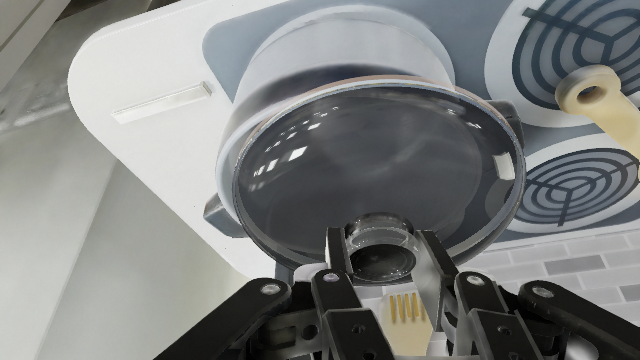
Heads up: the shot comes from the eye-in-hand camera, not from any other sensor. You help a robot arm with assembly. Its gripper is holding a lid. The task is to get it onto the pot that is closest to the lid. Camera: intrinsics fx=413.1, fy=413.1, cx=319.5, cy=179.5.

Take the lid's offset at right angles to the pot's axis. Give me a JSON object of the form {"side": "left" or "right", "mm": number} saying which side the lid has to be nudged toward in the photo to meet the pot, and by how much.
{"side": "left", "mm": 12.2}
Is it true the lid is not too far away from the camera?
Yes
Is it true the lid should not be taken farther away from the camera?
No
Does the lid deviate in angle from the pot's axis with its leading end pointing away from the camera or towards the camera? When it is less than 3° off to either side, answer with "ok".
away
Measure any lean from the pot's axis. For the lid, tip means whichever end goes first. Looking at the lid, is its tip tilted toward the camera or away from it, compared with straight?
away
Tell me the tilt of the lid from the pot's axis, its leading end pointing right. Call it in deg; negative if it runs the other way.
0
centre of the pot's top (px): [347, 193]
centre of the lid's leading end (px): [374, 194]
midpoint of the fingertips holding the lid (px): [377, 250]
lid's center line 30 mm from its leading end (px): [379, 252]
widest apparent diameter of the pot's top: 267 px
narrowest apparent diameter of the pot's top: 163 px
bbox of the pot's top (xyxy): [215, 91, 482, 256]
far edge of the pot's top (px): [355, 255]
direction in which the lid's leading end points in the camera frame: [0.01, -0.73, 0.68]
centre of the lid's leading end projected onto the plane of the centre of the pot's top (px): [372, 180]
